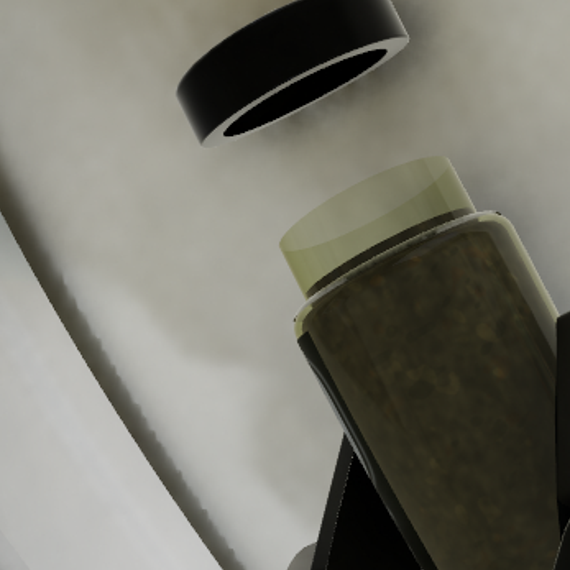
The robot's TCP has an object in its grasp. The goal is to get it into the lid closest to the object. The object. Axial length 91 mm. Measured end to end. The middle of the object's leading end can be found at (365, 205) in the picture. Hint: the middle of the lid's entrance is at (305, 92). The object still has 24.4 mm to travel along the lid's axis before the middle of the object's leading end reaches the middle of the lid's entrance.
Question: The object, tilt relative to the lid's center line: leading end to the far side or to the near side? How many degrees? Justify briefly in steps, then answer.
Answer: If it were straight, the object would be seen about 93° from end-on
It's seen about 78° from end-on
Its rear end leans 93 - 78 = 15° to the near side, so its leading end points to the far side
=> far side, 15°
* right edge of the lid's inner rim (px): (387, 51)
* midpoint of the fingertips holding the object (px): (488, 386)
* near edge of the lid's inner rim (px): (298, 80)
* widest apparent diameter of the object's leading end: 191 px
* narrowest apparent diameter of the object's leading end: 40 px
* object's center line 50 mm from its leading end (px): (492, 449)
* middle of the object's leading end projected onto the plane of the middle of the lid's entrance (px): (304, 87)
